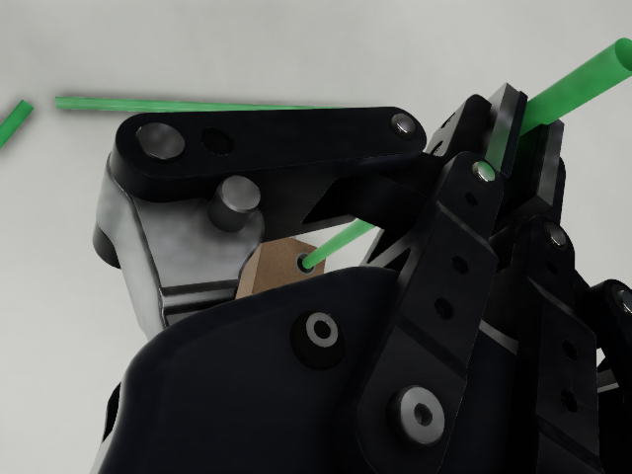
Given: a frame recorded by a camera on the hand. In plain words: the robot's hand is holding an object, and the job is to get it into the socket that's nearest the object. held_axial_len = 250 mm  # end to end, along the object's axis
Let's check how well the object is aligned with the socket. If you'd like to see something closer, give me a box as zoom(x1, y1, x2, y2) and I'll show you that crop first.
zoom(260, 200, 360, 300)
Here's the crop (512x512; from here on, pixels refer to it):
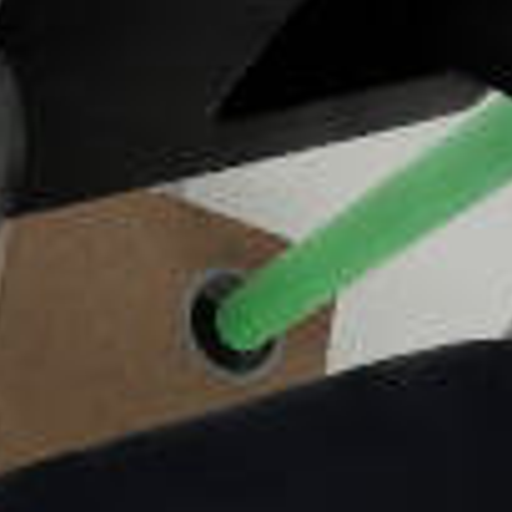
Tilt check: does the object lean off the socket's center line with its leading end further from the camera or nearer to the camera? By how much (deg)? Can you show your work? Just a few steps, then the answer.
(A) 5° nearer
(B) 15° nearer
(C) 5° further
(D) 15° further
Leading end at [243, 321]
50 mm back along its center line: [358, 246]
If it were straight, that would be at [454, 228]
The difference has a component of 86.7 px nearer to the camera
At about 6.85 px/mm, that's 86.7 / 6.85 = 12.7 mm
Its back end leans asin(12.7 / 50) = 15° that way, so its leading end points further from the camera
So: D
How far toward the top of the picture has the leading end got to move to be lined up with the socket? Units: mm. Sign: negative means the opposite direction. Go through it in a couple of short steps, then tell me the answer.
Leading end at [243, 321], socket at [233, 323]
Gap along the axis ≈ 2.5 mm
Pushed straight in, it lands at [234, 325]
Its miss has a component of 1.9 px toward the bottom of the picture
Scale that way ≈ 7.47 px/mm
Offset = 1.9 / 7.47 = 0.3 mm
So: 0.3
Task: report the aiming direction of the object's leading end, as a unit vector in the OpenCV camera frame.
[-0.28, 0.22, 0.93]
